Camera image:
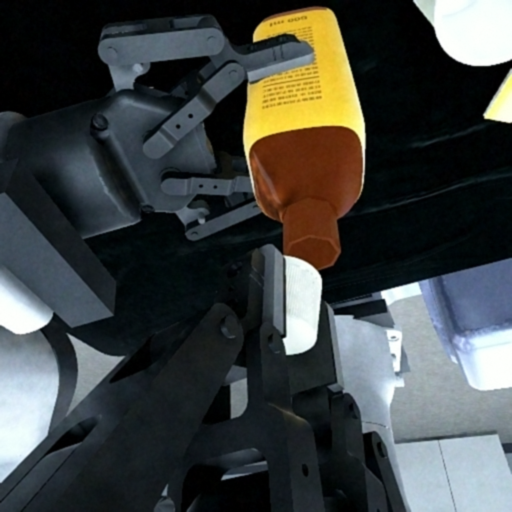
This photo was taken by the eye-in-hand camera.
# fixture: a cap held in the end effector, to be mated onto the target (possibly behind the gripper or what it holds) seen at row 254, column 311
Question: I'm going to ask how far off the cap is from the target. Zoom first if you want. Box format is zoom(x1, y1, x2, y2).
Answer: zoom(210, 200, 370, 360)
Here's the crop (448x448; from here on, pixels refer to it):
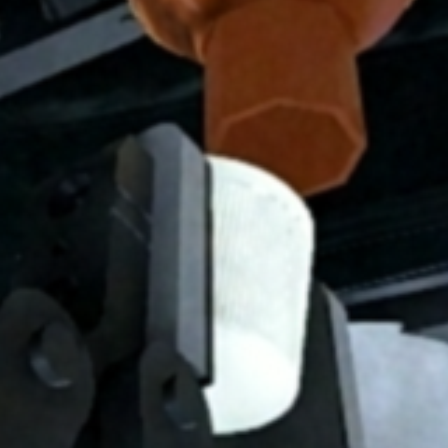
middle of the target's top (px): (284, 152)
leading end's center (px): (209, 223)
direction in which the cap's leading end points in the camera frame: [0.19, -0.74, 0.64]
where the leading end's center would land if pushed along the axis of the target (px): (208, 159)

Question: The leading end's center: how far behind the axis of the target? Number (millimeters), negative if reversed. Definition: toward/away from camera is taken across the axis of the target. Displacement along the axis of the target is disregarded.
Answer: 1

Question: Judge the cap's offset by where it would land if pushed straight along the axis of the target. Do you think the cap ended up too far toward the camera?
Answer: No

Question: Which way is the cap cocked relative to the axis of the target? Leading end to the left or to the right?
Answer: right

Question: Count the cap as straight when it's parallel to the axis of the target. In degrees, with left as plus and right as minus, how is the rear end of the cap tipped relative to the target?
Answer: +8°
